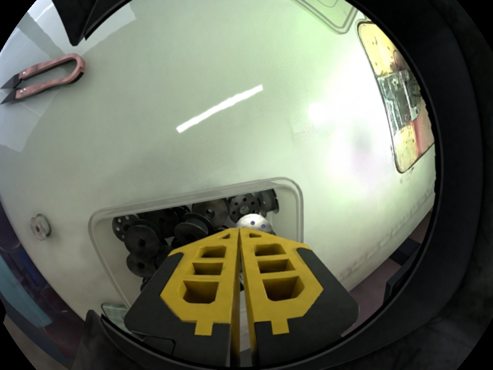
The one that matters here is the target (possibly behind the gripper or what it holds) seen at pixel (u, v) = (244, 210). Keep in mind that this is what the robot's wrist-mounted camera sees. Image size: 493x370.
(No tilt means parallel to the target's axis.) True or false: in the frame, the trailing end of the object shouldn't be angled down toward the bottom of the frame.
False

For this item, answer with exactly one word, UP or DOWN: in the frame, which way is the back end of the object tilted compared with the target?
UP

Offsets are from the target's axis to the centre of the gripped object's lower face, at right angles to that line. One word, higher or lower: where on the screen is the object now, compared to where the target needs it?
lower

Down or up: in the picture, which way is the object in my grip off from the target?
down

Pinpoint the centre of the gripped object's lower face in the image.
[252, 231]

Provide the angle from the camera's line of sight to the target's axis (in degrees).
25°

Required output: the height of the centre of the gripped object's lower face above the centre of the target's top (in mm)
14.7 mm

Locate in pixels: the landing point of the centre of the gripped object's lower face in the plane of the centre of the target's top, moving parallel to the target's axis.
[246, 221]
